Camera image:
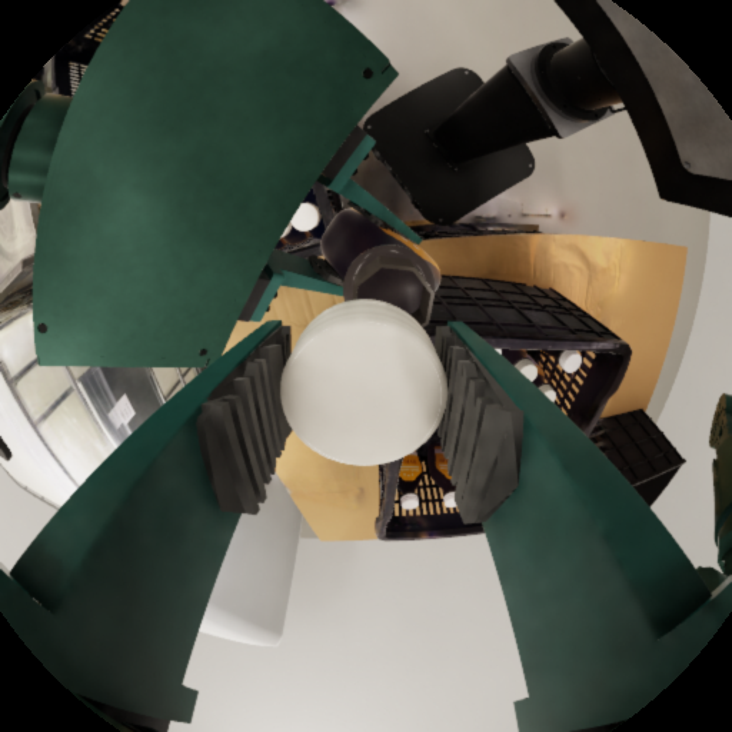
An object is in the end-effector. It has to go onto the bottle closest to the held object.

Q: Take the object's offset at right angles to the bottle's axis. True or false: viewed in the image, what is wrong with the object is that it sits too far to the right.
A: False
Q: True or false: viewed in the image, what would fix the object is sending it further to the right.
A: True
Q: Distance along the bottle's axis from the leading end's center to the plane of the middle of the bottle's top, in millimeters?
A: 36.1 mm
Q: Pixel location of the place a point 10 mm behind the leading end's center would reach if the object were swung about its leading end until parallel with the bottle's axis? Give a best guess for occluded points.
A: (363, 389)
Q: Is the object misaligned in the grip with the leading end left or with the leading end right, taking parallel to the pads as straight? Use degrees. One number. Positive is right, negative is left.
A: -1
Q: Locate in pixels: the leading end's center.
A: (364, 367)
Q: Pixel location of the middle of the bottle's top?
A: (393, 304)
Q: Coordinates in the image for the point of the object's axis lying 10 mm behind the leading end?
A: (364, 384)
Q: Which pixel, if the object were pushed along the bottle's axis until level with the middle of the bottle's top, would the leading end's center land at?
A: (366, 317)
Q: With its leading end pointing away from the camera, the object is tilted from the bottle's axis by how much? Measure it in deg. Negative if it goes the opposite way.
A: 7
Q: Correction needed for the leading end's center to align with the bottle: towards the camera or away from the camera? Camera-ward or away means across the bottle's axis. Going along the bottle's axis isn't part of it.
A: towards
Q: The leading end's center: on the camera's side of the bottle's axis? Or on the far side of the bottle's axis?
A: far side
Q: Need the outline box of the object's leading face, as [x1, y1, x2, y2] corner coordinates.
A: [295, 299, 433, 424]
